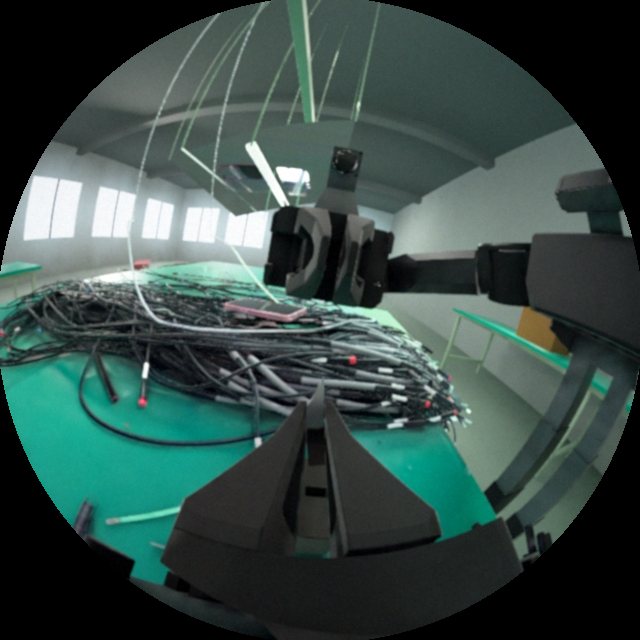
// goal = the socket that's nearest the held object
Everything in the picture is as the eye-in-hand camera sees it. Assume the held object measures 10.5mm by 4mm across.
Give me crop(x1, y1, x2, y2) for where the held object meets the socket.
crop(250, 380, 370, 500)
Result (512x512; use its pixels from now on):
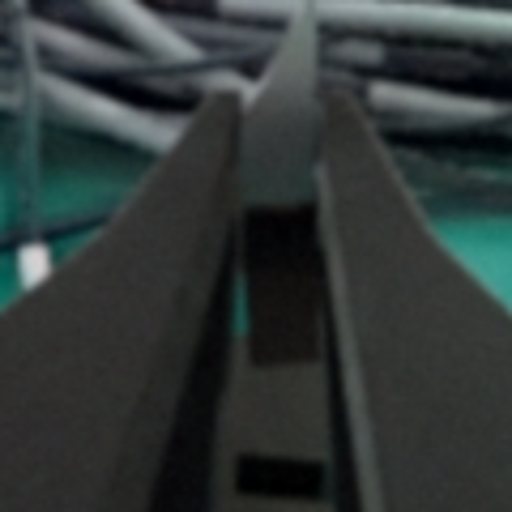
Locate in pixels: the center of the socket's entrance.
[283, 477]
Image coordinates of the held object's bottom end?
[285, 358]
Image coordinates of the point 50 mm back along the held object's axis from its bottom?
[279, 93]
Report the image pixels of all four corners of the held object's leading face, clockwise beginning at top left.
[246, 350], [321, 344], [325, 366], [249, 372]
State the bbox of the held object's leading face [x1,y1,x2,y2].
[246, 344, 325, 372]
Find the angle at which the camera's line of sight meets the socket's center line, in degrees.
32°
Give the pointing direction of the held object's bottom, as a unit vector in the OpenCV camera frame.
[0.00, 0.95, 0.32]
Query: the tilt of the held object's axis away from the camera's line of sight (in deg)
34°
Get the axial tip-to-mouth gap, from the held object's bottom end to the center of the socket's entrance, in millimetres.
22.9 mm
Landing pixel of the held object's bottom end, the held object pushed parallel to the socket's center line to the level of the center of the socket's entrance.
[259, 441]
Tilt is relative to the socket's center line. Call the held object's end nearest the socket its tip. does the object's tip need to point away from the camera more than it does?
no
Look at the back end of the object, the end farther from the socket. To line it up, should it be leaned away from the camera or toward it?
Away
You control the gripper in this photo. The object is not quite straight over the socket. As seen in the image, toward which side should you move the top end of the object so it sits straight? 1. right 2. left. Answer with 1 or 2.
1
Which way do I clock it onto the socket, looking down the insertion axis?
Clockwise
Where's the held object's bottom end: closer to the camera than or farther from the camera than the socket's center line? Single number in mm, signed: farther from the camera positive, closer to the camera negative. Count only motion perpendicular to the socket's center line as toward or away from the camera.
5.5
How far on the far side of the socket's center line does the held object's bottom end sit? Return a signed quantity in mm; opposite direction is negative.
5.5
